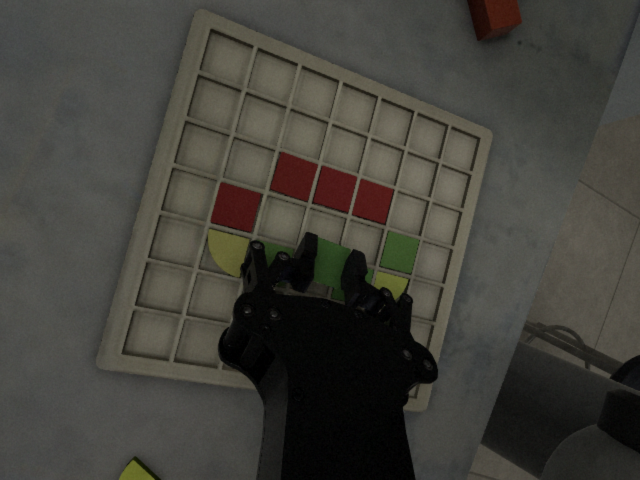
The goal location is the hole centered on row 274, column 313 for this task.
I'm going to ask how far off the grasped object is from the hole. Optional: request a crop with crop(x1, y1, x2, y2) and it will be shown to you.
crop(240, 190, 370, 320)
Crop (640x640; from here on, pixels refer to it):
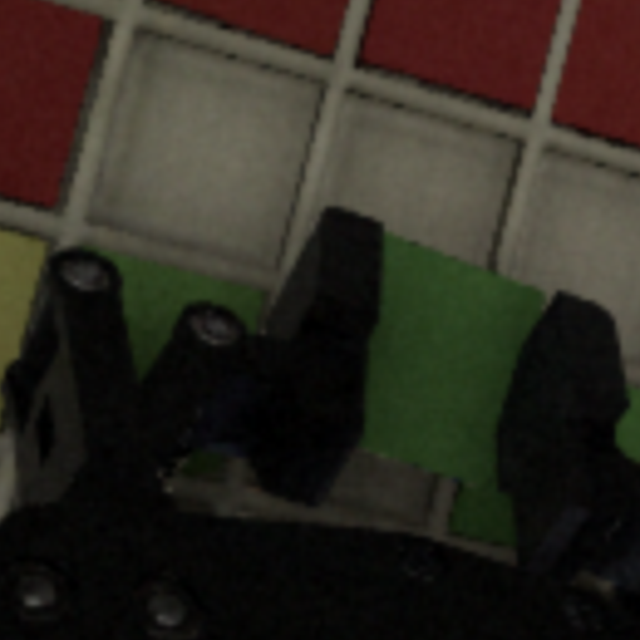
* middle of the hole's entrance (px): (360, 415)
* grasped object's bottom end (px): (415, 357)
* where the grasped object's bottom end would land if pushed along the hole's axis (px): (378, 341)
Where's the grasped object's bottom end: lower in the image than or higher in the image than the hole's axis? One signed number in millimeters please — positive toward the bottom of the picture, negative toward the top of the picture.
-10.1
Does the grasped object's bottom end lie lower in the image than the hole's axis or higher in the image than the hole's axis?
higher
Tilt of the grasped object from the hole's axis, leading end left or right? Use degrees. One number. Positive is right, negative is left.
-3
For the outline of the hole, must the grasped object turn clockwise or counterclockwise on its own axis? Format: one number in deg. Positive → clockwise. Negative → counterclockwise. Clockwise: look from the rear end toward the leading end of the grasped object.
-5
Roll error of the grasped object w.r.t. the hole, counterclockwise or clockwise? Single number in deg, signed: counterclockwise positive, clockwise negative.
-5
